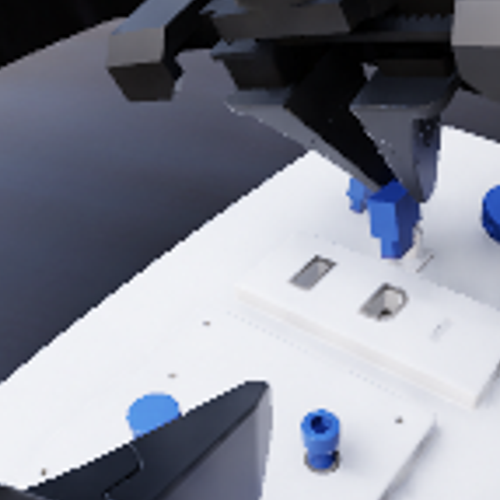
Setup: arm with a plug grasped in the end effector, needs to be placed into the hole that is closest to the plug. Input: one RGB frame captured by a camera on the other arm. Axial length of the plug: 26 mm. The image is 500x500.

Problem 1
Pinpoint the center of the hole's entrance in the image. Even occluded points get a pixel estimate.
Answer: (385, 303)
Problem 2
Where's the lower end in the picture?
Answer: (399, 250)
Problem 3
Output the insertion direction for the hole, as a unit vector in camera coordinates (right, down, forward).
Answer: [-0.03, 0.71, 0.71]
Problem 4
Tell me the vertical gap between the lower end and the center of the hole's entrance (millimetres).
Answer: 22
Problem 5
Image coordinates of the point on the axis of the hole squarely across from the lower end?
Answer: (388, 261)
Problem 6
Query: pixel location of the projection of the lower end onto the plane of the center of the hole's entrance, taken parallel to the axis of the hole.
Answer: (396, 292)
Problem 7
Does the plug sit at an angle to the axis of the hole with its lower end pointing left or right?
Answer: right
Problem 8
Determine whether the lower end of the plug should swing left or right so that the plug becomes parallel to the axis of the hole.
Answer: left
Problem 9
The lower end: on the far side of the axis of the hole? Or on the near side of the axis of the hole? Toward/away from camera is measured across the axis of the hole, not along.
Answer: far side
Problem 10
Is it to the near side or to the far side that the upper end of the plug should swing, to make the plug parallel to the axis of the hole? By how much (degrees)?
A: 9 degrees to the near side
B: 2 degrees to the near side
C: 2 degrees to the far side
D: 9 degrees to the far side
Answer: A
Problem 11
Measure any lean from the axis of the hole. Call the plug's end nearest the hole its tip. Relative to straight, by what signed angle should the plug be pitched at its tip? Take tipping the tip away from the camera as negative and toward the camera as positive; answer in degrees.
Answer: -9°
